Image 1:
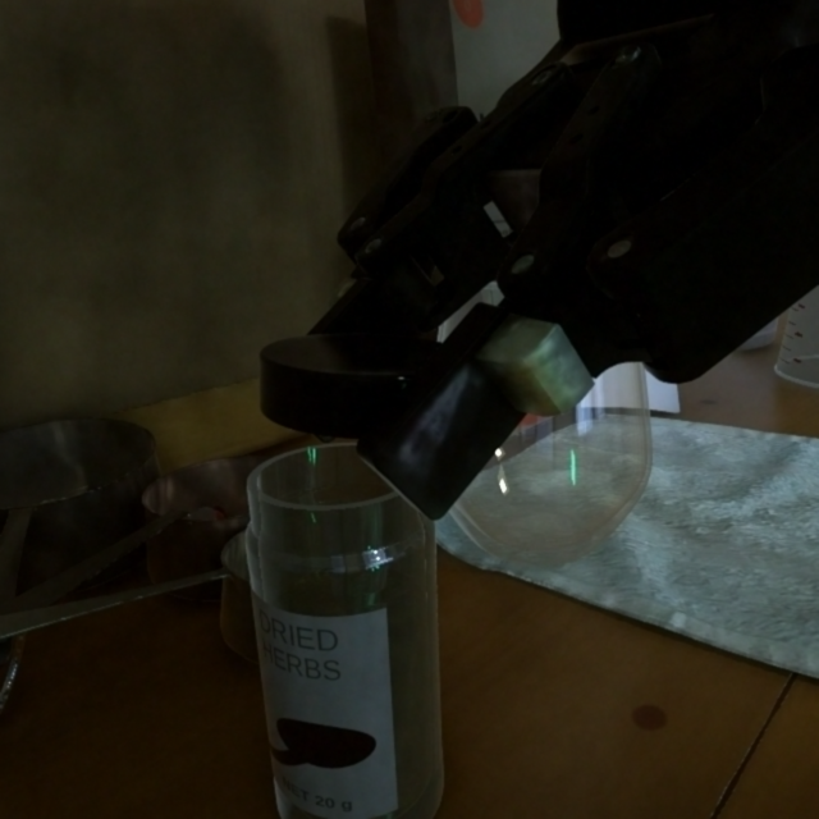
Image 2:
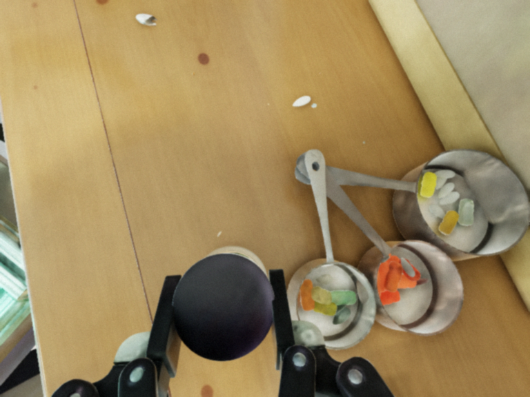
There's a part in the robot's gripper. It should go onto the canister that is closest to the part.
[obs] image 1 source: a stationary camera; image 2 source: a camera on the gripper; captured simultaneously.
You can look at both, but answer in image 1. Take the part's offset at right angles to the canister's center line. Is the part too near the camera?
No
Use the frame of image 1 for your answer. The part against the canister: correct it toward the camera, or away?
toward the camera
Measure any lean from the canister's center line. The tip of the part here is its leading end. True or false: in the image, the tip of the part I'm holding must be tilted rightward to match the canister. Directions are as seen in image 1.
True
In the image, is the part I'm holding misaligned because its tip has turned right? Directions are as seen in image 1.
No
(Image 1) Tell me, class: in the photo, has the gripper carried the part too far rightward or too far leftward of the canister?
It has carried it too far rightward.
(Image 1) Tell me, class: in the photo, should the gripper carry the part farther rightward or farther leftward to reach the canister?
It should carry it farther leftward.
